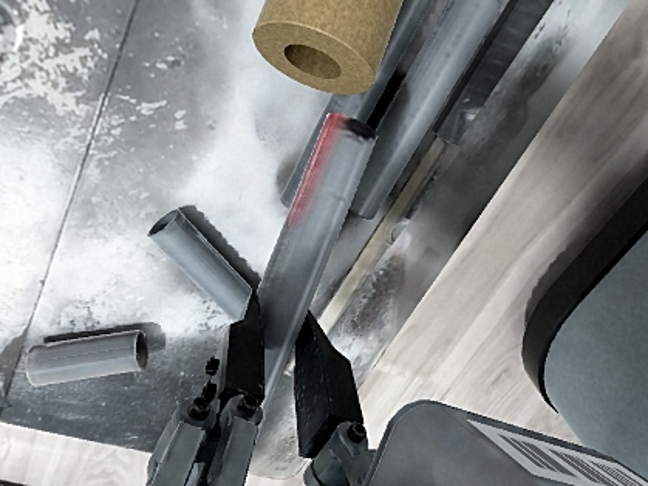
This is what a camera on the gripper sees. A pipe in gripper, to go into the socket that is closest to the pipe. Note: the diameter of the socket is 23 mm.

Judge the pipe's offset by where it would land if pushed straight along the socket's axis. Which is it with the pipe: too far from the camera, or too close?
Too far from the camera, 7 mm.

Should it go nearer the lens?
Yes

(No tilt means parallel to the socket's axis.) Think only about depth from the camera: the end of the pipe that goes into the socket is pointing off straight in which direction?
Toward the camera

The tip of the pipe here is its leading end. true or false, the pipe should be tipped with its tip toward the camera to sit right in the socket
false

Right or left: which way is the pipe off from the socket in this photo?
It's off to the right.
